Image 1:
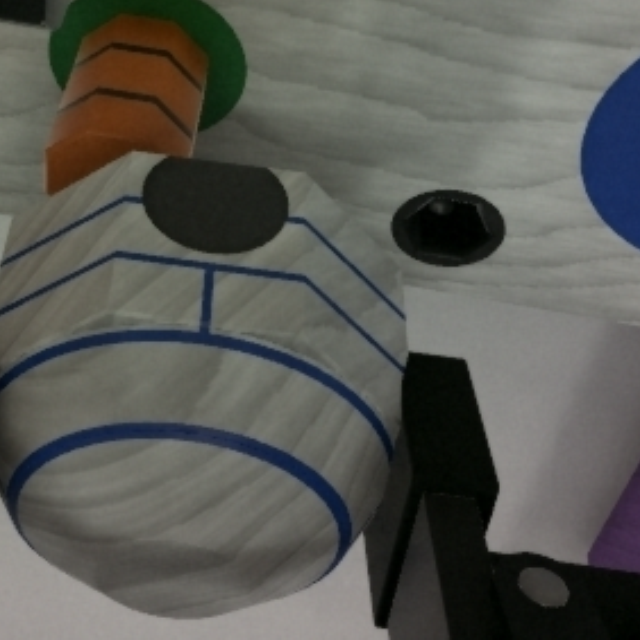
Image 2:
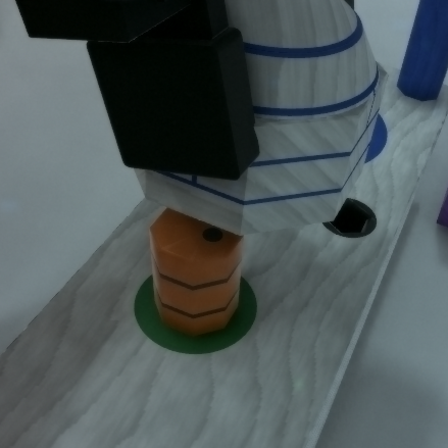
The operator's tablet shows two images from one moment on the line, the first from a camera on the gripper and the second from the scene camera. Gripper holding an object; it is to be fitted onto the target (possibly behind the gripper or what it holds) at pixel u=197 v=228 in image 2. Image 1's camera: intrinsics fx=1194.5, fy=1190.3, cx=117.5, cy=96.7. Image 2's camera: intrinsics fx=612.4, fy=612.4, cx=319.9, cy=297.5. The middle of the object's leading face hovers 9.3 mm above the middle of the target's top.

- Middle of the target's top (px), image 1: [112, 186]
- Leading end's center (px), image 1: [197, 292]
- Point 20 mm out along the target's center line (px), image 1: [72, 333]
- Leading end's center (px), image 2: [245, 158]
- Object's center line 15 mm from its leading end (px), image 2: [254, 77]
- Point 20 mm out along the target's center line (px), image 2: [197, 130]
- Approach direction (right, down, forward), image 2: [-0.15, 0.64, 0.75]
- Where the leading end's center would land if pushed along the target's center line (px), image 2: [242, 199]
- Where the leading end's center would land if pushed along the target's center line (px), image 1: [208, 227]
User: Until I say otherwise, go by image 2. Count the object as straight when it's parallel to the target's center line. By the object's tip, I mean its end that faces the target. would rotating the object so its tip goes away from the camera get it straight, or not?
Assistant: yes
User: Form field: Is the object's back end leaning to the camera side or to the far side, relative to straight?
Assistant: The back end leans 3° to the far side.
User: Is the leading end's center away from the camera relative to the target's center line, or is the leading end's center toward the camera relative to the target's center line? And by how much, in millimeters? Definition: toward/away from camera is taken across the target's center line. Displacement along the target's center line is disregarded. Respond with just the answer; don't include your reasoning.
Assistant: 8 mm away
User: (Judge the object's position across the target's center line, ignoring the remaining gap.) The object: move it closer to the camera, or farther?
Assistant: Closer
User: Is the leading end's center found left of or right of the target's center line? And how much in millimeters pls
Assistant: 8 mm right
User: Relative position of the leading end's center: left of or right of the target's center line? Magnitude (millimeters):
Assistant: 8 mm right
